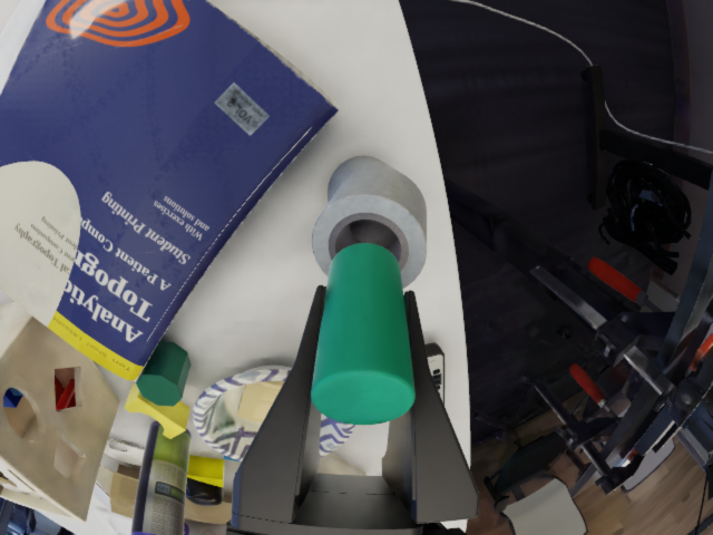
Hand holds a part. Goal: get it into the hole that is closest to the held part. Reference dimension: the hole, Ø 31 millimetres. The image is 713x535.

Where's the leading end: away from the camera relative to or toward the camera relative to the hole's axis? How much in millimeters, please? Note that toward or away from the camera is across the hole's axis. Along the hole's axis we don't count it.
toward, 0.5 mm
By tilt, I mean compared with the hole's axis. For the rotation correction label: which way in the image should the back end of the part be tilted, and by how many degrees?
Left, 9°
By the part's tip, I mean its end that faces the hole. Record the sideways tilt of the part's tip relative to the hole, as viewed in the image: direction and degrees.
Left, 9°
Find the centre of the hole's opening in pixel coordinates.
(367, 250)
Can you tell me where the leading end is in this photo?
(364, 272)
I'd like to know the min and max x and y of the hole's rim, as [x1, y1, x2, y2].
[335, 219, 401, 278]
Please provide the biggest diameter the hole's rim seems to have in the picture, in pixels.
67 px
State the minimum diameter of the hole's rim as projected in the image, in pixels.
57 px
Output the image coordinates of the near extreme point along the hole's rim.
(376, 221)
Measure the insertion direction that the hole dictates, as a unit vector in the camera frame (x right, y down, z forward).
[0.18, -0.54, 0.82]
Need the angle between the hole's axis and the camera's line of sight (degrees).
32°
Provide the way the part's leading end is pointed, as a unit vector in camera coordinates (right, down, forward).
[0.02, -0.57, 0.82]
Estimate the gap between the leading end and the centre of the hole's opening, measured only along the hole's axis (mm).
18.0 mm
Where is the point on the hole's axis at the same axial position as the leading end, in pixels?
(361, 272)
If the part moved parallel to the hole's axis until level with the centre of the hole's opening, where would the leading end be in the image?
(371, 250)
